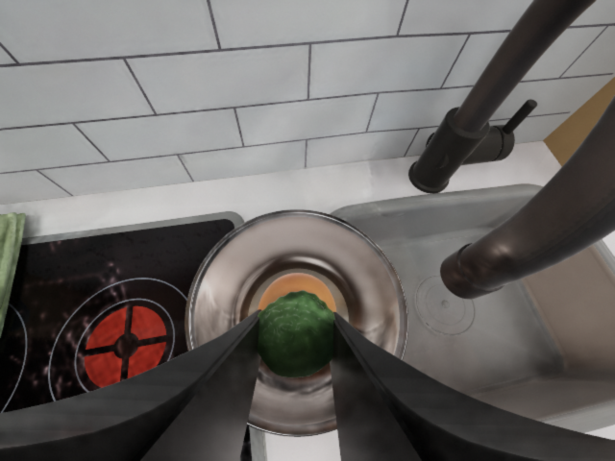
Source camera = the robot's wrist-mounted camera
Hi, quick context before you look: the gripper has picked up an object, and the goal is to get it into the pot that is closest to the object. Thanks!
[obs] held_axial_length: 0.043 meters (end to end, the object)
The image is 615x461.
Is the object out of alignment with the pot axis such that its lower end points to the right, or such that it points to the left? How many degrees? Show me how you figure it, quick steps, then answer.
Lower end at (297, 308)
30 mm back along its center line: (295, 326)
If it were straight, that would be at (299, 295)
The difference has a component of 3.2 px to the left
At about 2.45 px/mm, that's 3.2 / 2.45 = 1.3 mm
Its back end leans asin(1.3 / 30) = 2° that way, so its lower end points to the right
=> Right, 2°
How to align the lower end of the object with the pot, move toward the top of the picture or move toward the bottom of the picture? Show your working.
Lower end at (297, 308), pot at (298, 302)
Gap along the axis ≈ 7.7 mm
Pushed straight in, it lands at (297, 310)
Its miss has a component of 8.5 px toward the bottom of the picture
Scale that way ≈ 1.89 px/mm
Offset = 8.5 / 1.89 = 4.5 mm
=> Up
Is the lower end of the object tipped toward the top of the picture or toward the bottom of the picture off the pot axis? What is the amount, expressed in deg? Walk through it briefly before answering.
Lower end at (297, 308)
30 mm back along its center line: (295, 326)
If it were straight, that would be at (299, 295)
The difference has a component of 30.3 px toward the bottom of the picture
At about 2.52 px/mm, that's 30.3 / 2.52 = 12.0 mm
Its back end leans asin(12.0 / 30) = 24° that way, so its lower end points toward the top of the picture
=> Up, 24°
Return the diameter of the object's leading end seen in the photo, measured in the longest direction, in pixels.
72 px
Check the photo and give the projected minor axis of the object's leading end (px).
71 px
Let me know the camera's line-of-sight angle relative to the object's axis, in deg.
14°
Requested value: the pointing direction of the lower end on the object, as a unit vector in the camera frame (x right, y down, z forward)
[0.00, 0.04, 1.00]
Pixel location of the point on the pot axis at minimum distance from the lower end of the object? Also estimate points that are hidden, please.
(298, 299)
